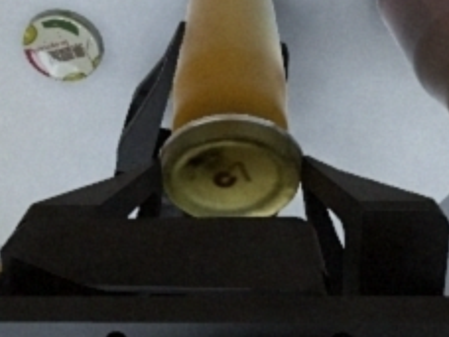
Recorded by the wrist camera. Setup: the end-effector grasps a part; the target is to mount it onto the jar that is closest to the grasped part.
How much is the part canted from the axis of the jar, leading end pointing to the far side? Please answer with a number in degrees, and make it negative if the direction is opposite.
-4

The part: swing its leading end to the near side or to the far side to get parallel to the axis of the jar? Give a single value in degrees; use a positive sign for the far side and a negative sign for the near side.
4

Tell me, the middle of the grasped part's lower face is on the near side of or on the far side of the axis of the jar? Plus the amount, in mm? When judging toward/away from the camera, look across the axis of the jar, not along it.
Near side, 2.3 mm

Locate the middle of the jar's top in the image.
(229, 142)

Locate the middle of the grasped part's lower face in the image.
(230, 164)

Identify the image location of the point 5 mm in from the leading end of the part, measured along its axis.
(231, 174)

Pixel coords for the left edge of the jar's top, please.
(174, 141)

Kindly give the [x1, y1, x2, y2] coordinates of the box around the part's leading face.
[159, 111, 303, 208]

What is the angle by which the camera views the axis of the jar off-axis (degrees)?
43°

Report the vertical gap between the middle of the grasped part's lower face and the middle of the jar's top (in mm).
15.3 mm

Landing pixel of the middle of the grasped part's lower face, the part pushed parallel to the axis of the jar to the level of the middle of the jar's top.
(230, 138)

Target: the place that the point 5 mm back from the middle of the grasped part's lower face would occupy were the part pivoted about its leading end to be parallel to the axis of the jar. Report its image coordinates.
(230, 173)
